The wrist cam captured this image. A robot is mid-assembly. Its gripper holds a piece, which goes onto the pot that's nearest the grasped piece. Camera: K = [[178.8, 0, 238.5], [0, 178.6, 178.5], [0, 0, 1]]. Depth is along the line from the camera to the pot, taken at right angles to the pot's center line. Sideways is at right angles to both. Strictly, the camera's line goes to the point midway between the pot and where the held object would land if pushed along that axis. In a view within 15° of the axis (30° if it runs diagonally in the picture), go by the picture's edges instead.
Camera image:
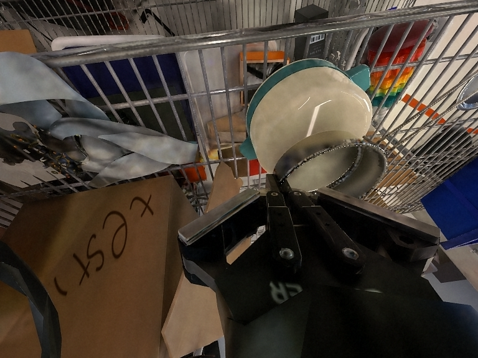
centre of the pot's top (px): [314, 147]
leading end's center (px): [314, 167]
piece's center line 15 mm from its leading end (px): [321, 177]
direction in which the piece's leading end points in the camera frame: [-0.13, -0.73, 0.67]
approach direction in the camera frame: [-0.17, -0.78, 0.61]
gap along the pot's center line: 19.9 mm
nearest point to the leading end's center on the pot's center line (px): [323, 161]
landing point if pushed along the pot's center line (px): [306, 153]

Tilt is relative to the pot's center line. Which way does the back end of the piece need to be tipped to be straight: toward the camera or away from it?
The back end needs to be tipped away from the camera.

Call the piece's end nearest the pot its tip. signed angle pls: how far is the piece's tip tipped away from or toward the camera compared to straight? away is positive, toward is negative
+5°
